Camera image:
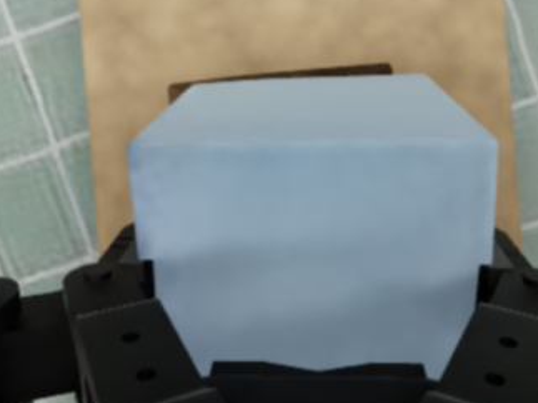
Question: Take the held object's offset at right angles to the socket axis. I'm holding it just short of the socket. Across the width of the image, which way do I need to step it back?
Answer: To the left.
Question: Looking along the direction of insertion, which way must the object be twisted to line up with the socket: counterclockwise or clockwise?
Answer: counterclockwise
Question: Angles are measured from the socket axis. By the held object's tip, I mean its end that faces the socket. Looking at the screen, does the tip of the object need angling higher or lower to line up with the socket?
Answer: Lower
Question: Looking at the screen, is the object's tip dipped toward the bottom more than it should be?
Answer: No
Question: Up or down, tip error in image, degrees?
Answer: Up 15°
